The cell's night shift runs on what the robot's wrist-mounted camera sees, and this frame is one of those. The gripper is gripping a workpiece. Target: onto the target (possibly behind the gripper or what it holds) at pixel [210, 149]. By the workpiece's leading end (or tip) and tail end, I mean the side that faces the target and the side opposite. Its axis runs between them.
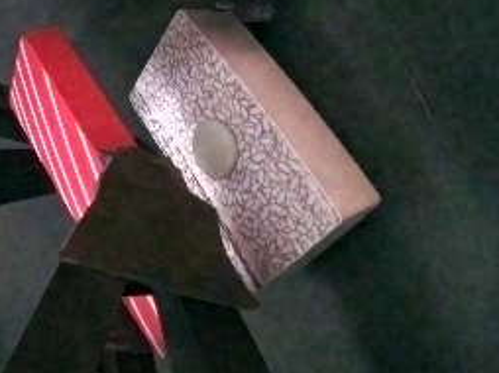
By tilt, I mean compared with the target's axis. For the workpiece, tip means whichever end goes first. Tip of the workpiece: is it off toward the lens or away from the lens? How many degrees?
Toward the lens, 4°
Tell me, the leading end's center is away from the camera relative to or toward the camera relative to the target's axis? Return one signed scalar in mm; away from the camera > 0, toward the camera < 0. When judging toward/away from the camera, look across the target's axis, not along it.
2
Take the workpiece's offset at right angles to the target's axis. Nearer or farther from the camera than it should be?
farther
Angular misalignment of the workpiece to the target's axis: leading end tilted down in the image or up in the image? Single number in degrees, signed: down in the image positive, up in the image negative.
-7
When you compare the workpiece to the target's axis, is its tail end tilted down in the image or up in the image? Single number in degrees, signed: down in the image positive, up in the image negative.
7
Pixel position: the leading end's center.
(122, 177)
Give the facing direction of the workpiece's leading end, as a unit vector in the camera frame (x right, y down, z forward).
[0.78, -0.32, 0.53]
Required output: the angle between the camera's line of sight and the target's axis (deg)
45
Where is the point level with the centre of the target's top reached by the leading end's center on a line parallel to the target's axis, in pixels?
(206, 158)
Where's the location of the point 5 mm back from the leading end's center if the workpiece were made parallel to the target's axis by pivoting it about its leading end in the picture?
(103, 181)
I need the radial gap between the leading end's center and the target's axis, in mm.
3
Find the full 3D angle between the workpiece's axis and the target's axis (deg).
8
